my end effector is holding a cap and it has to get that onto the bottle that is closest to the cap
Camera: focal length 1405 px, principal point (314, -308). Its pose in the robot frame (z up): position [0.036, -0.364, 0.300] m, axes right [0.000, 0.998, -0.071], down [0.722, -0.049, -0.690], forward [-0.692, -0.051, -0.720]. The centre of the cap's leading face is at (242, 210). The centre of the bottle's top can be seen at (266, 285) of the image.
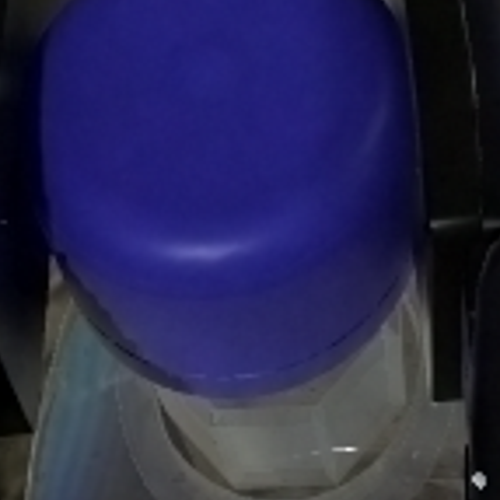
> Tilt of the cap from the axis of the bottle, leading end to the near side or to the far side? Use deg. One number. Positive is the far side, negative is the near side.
-3.2
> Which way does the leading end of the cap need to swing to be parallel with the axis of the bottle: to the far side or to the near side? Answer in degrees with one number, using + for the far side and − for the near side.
3.2
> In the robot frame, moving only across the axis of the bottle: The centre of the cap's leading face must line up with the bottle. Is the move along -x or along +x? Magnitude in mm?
+x, 1.4 mm
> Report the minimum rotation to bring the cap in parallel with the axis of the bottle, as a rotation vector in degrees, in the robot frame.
[0, 3, 0]
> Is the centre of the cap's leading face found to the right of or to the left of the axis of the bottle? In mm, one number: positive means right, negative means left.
-0.4
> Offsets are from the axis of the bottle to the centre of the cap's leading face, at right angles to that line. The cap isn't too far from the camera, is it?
Yes, it is.
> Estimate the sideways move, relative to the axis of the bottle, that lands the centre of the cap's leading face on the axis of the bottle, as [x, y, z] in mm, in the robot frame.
[1.4, 0.8, 0.0]
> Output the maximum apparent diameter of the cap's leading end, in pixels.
369 px
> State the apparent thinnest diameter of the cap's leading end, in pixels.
338 px
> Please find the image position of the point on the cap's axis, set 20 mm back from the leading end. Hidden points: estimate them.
(210, 76)
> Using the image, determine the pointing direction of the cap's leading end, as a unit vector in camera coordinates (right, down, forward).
[0.08, 0.73, 0.68]
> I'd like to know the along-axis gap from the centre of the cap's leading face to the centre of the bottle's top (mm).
12.0 mm
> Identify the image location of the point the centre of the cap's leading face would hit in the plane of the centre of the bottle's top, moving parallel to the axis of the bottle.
(257, 269)
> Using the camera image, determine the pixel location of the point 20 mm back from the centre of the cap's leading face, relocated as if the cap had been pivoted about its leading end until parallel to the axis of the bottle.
(211, 90)
